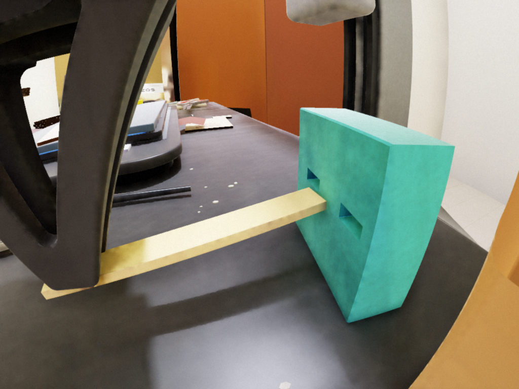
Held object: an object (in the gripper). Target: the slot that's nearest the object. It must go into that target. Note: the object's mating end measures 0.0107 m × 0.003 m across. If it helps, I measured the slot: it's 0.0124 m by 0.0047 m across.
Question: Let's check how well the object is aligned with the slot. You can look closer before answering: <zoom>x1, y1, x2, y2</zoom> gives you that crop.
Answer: <zoom>200, 130, 360, 290</zoom>
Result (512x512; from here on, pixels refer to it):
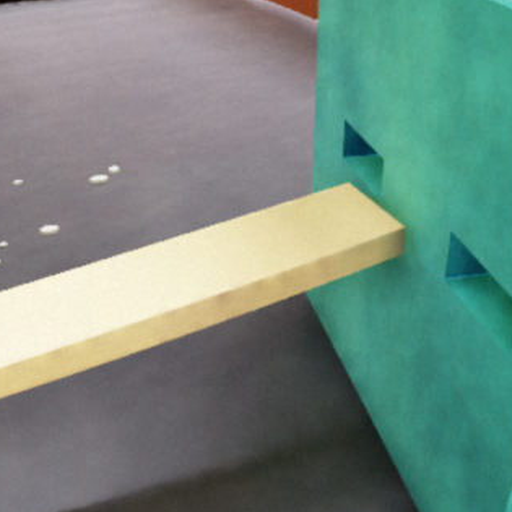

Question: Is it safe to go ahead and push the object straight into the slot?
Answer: Not yet. Swing the object's back end 11° up in the image and 12° away from the camera, pivoting on its leading end. Turn it 2° counterclockwise, as seen from its back end. Move the object 6.0 mm up in the image and 6.1 mm away from the camera. Then guide it straight in.

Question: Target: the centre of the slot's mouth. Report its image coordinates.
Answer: (361, 158)

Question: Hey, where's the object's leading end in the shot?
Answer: (378, 215)

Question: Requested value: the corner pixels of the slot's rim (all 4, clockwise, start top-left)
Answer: (344, 119), (384, 159), (380, 202), (342, 157)

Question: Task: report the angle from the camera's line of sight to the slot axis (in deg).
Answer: 70°

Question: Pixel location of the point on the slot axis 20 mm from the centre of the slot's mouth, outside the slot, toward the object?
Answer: (177, 172)

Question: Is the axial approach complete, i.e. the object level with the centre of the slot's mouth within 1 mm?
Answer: yes

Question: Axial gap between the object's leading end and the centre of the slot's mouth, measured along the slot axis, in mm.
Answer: 0.9 mm

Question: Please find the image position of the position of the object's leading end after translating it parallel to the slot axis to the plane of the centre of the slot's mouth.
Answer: (386, 214)
